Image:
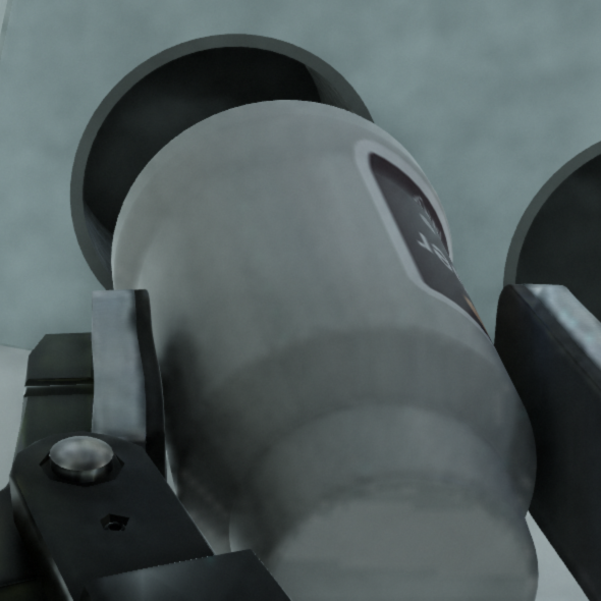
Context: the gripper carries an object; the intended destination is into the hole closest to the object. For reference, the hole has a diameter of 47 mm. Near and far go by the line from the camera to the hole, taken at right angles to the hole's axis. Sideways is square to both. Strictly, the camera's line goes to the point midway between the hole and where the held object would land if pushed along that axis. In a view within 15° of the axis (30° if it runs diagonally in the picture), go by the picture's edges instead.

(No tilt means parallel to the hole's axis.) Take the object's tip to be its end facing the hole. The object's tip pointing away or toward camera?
toward
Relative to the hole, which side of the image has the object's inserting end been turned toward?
Right
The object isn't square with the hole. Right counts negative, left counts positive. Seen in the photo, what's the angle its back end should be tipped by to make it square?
-6°
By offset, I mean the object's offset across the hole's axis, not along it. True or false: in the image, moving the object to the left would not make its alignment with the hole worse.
True
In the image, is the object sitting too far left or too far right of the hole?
Right
